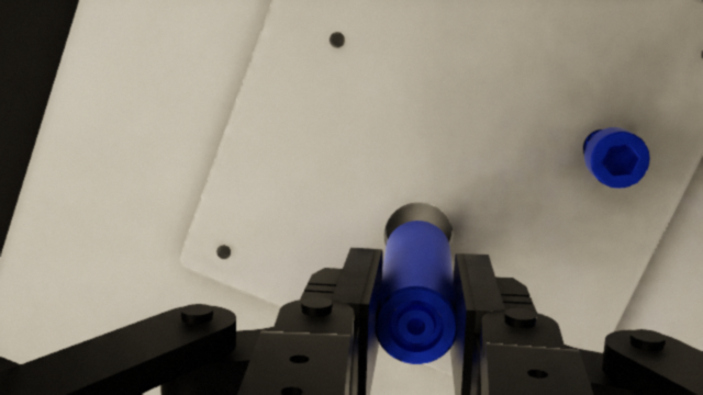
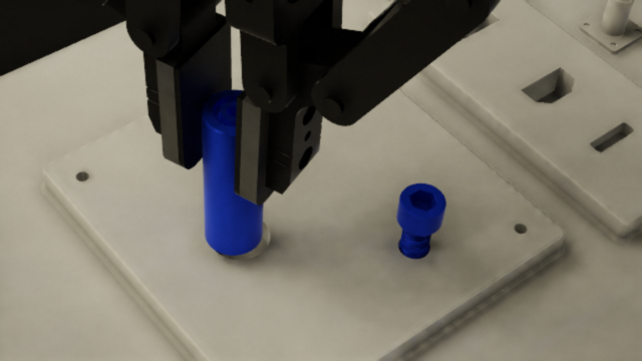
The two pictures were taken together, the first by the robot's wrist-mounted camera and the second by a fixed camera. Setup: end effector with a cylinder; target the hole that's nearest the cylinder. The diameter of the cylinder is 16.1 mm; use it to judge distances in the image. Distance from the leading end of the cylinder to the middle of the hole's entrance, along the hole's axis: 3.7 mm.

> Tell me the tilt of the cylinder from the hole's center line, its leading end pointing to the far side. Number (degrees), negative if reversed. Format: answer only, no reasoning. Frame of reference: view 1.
-1
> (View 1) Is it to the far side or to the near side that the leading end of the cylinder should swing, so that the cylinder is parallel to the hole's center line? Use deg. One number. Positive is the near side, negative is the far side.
-1
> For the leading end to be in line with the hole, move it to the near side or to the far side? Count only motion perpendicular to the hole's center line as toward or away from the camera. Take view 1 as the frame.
Near side
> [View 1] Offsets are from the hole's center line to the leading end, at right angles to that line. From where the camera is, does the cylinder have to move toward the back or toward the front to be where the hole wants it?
front
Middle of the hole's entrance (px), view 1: [418, 236]
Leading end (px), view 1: [417, 251]
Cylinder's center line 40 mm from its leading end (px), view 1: [416, 309]
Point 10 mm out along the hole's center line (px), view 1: [418, 246]
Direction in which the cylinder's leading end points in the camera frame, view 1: [0.08, -0.23, 0.97]
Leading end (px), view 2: [233, 233]
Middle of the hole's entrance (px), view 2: [239, 235]
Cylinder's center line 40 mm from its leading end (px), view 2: [233, 136]
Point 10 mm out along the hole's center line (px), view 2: [240, 212]
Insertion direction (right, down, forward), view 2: [-0.07, 0.67, 0.74]
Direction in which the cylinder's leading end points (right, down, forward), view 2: [-0.05, 0.65, 0.76]
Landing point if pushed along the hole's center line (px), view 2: [233, 241]
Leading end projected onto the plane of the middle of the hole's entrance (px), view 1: [417, 247]
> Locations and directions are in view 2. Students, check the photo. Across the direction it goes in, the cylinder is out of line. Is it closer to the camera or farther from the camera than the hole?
Closer
